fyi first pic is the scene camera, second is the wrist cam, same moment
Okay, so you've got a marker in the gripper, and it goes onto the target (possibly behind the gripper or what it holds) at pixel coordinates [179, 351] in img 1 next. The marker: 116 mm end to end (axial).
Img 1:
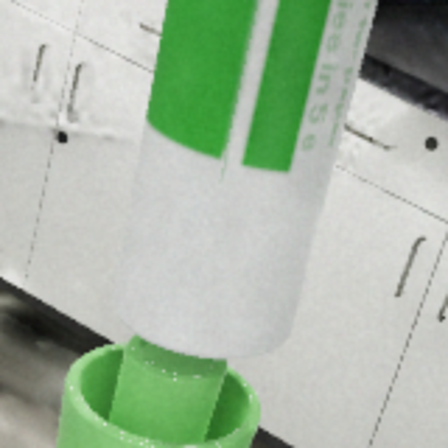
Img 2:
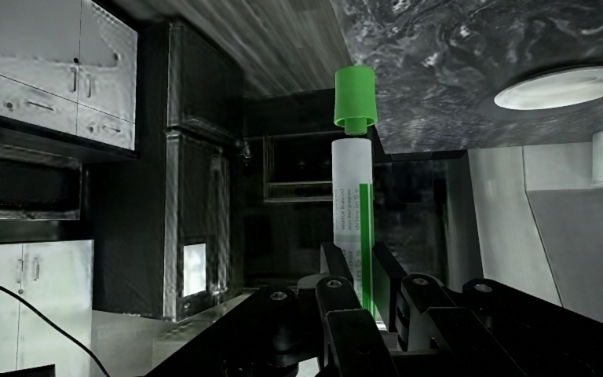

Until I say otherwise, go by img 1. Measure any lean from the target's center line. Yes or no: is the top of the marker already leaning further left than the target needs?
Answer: yes
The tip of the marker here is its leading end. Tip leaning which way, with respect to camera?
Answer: Toward the camera.
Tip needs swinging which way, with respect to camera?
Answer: Away from the camera.
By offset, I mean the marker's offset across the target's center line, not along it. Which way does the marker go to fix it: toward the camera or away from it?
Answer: Toward the camera, 1.5 mm.
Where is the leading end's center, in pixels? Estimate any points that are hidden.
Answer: x=203, y=318
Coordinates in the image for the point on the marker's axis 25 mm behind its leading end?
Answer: x=258, y=73
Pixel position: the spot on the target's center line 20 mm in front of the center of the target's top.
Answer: x=230, y=165
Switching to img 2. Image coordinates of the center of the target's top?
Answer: x=355, y=133
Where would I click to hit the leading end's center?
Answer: x=351, y=140
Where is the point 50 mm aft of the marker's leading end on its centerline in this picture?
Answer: x=354, y=256
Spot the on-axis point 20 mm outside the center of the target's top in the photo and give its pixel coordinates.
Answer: x=356, y=178
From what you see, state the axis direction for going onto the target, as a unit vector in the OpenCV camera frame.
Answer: [-0.01, -1.00, 0.09]
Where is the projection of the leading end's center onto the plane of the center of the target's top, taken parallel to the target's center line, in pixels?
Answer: x=351, y=133
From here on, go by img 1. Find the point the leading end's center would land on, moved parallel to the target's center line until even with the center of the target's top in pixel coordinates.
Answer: x=195, y=346
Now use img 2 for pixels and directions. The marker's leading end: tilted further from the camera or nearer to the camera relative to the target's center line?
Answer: Nearer
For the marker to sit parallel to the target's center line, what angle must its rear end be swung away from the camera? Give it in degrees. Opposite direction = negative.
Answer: -4
